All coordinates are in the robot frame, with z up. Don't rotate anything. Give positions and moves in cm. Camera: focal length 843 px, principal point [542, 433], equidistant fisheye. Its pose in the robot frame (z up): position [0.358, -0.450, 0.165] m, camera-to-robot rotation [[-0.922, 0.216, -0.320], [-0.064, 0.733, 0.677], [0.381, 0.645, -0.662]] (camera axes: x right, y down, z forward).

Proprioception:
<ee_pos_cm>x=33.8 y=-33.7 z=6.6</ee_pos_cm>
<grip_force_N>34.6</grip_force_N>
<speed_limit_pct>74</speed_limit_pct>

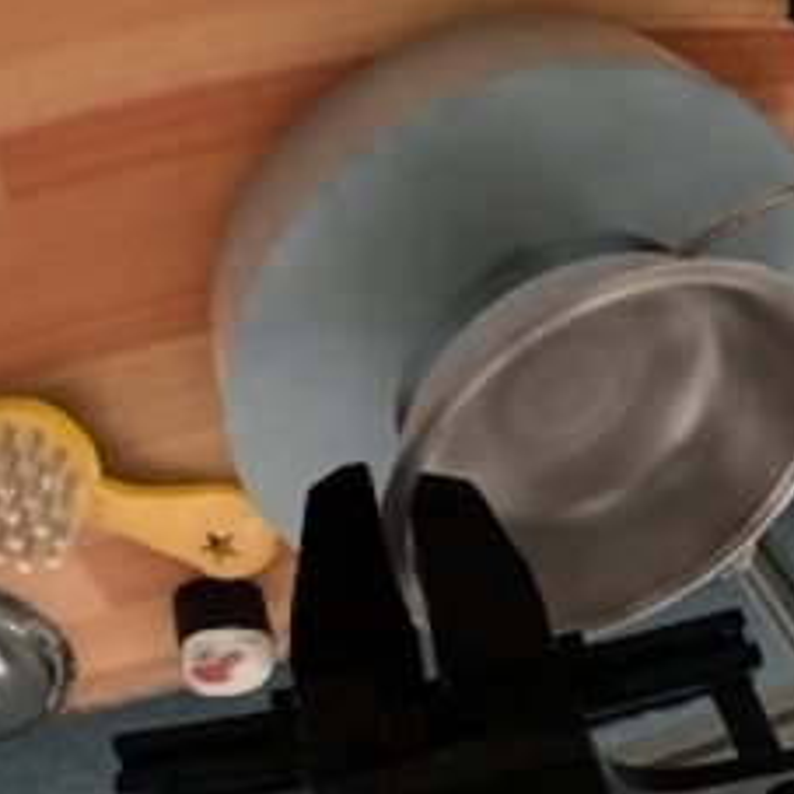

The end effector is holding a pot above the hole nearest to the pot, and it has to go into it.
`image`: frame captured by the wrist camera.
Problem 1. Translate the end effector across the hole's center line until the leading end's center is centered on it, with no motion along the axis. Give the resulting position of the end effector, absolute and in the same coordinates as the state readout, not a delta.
x=33.2 y=-32.7 z=6.6
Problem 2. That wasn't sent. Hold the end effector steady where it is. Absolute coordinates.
x=33.8 y=-33.7 z=6.6
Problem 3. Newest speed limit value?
74%
